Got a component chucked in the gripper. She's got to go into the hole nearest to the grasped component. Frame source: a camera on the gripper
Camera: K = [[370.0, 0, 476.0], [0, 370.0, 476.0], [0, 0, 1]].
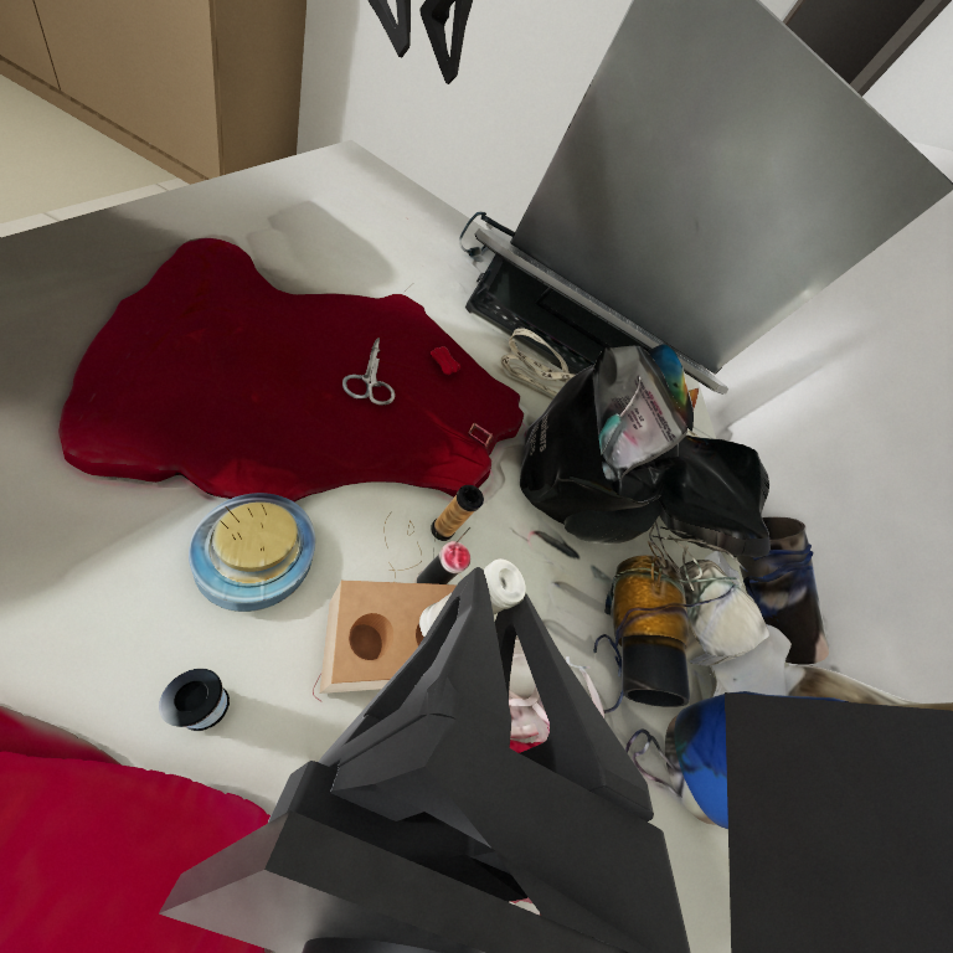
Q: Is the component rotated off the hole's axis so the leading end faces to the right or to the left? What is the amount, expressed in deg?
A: 10.0° left

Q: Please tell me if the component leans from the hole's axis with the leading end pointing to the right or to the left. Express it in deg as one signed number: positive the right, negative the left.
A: -10.0

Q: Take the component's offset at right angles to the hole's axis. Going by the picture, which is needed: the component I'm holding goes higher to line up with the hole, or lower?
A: higher

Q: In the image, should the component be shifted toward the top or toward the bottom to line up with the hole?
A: Toward the top

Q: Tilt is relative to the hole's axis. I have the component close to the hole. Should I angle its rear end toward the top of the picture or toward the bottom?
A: Bottom

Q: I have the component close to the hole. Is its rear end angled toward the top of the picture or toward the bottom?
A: Top

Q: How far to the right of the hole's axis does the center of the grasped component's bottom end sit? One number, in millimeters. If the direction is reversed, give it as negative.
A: -8.9

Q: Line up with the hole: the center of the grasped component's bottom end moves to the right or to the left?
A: right

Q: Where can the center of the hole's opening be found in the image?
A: (435, 634)

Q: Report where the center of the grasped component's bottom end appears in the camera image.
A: (436, 625)

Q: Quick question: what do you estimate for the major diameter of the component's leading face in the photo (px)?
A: 41

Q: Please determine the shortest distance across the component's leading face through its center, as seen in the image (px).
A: 33

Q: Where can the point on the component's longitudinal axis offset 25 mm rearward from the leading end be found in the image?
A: (464, 607)

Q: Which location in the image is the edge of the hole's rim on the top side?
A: (436, 613)

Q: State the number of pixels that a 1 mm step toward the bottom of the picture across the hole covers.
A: 1.9

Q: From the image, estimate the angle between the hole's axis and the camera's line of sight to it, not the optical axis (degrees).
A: 23.4

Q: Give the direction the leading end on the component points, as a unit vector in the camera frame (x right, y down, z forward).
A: [-0.58, 0.56, 0.59]

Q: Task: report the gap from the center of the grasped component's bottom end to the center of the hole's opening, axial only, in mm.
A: 25.2

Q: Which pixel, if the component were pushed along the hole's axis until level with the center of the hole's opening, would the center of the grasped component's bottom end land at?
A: (420, 636)

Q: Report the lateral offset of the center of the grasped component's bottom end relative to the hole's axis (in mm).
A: 9.0
